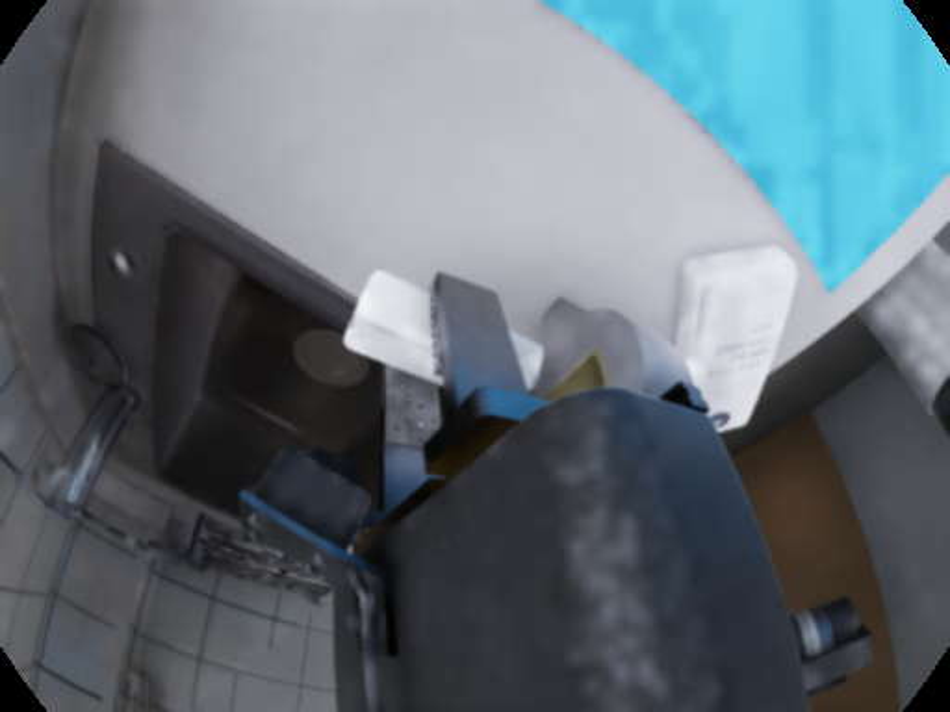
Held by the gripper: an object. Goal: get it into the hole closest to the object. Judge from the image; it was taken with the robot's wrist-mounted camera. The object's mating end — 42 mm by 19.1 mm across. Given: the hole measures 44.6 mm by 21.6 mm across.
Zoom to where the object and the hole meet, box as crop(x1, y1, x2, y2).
crop(270, 180, 650, 560)
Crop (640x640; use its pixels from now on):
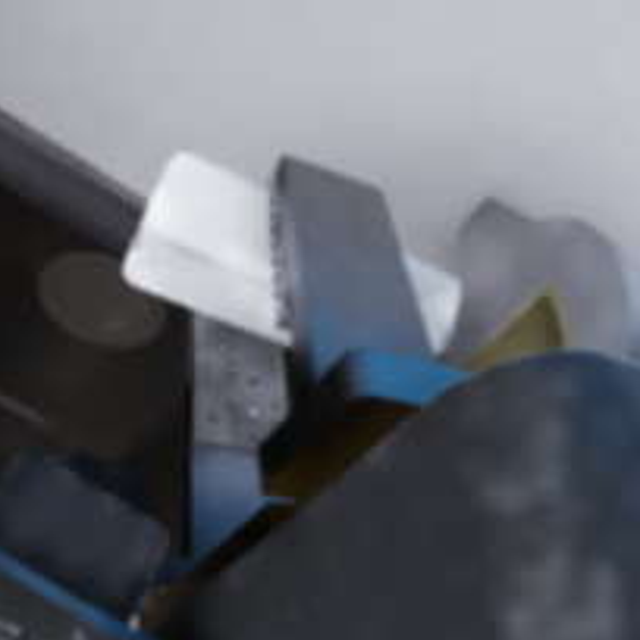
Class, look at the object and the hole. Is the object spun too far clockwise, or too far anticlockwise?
clockwise
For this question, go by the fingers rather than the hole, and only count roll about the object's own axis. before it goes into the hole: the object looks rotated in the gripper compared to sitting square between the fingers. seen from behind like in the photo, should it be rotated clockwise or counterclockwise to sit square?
counterclockwise
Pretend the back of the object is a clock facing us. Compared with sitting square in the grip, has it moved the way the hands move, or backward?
It has moved the way the hands move, 26°.
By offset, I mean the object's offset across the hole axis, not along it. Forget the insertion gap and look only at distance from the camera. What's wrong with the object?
Too far from the camera.
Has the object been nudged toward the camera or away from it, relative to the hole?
Away from it
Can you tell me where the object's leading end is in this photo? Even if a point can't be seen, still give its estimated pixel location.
[414, 334]
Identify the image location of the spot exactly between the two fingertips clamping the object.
[277, 258]
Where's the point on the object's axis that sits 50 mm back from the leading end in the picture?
[223, 252]
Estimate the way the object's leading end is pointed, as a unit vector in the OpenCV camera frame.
[0.87, 0.38, 0.32]
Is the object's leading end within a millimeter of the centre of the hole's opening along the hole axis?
no
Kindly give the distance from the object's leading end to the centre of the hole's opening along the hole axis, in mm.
26 mm
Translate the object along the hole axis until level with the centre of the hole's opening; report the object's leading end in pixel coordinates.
[496, 367]
